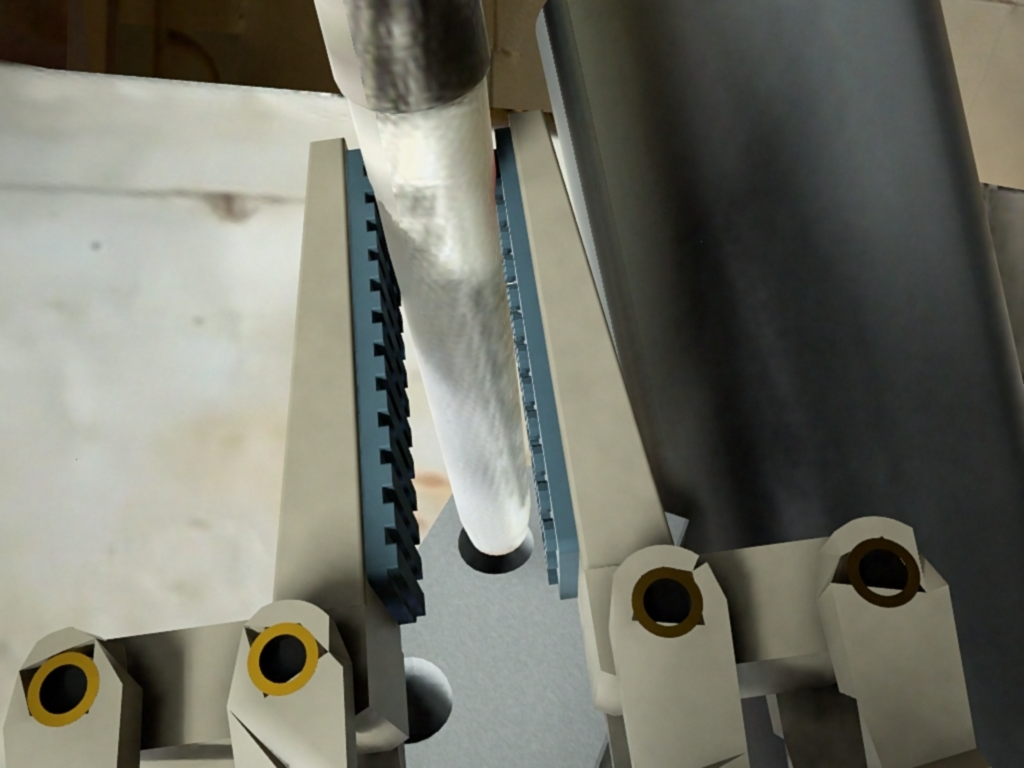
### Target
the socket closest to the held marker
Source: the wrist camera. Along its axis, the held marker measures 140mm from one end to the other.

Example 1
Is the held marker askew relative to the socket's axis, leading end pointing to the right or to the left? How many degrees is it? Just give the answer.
right, 5°

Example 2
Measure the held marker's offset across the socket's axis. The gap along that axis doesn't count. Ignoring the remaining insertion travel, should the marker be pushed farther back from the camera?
Yes.

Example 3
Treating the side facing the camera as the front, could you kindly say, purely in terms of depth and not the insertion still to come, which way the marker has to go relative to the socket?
Toward the back

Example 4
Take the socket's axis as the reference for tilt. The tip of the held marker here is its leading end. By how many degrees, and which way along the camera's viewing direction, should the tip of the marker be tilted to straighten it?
11° toward the camera
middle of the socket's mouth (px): [494, 540]
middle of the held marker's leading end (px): [497, 528]
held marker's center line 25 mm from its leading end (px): [486, 470]
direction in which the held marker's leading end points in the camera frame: [0.07, 0.57, 0.82]
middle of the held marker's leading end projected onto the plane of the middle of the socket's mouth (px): [497, 575]
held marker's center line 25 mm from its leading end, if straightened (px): [497, 450]
